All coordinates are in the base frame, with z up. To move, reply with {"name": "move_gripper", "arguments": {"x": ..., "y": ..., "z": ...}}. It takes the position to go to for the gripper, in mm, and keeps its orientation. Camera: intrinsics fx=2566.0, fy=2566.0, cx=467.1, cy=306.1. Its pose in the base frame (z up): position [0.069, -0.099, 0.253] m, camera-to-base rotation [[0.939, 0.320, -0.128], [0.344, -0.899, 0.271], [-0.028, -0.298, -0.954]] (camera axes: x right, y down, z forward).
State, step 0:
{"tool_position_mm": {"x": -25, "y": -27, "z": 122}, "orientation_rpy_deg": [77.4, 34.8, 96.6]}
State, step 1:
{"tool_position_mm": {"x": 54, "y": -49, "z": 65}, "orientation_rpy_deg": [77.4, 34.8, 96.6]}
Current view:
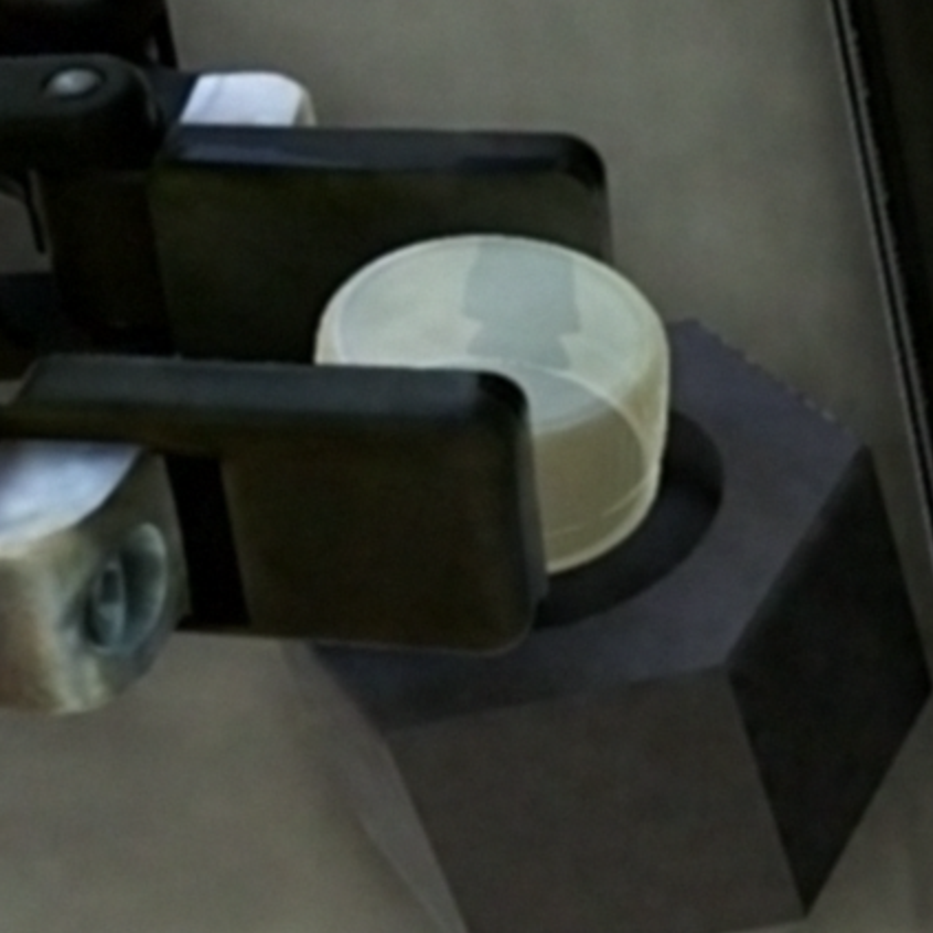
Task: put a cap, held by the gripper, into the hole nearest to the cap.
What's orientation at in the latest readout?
[77.4, 34.8, 96.6]
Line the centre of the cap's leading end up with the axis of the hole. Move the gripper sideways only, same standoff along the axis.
{"name": "move_gripper", "arguments": {"x": 56, "y": -45, "z": 64}}
